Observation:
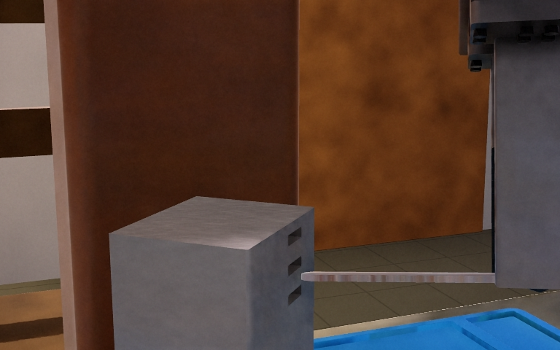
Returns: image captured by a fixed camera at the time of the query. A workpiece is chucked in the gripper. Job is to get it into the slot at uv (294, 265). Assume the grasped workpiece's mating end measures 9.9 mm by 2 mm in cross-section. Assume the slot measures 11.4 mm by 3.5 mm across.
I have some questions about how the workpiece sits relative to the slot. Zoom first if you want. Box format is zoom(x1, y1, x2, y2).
zoom(260, 170, 430, 340)
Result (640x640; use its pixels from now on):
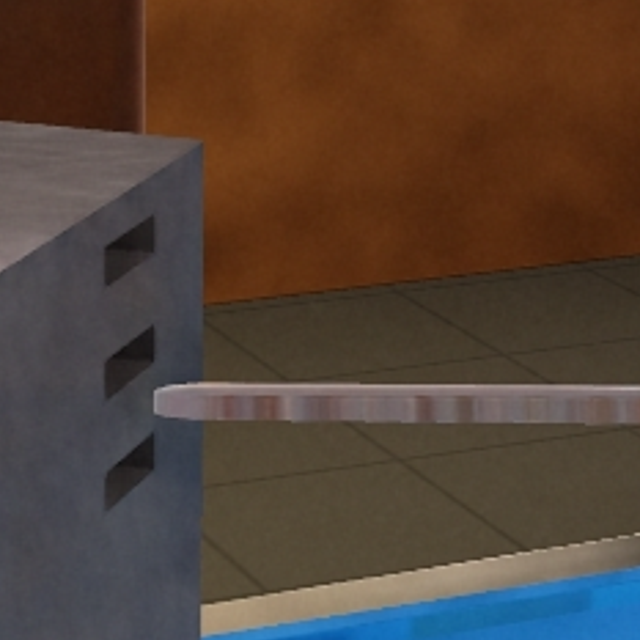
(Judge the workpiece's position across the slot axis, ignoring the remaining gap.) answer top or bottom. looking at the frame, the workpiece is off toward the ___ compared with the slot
bottom
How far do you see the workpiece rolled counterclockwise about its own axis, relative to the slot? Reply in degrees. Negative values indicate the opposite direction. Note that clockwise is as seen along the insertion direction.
-11
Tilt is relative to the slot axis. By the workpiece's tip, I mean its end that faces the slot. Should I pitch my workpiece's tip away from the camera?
Yes.
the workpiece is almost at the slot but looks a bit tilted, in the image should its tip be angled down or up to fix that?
its tip should be angled up.
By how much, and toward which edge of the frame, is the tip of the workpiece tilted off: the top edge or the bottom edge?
7° toward the bottom edge
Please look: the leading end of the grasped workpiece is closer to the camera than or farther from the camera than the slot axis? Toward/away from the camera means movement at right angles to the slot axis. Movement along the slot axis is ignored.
farther
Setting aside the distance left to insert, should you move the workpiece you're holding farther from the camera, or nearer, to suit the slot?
Nearer
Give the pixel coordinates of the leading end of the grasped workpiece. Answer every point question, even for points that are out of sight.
(154, 400)
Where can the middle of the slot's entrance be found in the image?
(130, 361)
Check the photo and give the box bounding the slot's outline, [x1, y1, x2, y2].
[105, 322, 154, 401]
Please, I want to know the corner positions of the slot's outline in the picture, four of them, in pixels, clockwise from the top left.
(105, 361), (154, 322), (154, 361), (105, 401)
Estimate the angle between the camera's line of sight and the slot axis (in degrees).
70
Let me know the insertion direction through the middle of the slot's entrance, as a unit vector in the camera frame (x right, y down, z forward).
[-0.92, -0.07, 0.38]
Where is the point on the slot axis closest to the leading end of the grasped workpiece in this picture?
(149, 364)
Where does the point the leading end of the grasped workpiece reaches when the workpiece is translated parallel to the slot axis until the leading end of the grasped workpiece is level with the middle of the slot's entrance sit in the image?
(135, 397)
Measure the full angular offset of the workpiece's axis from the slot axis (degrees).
11
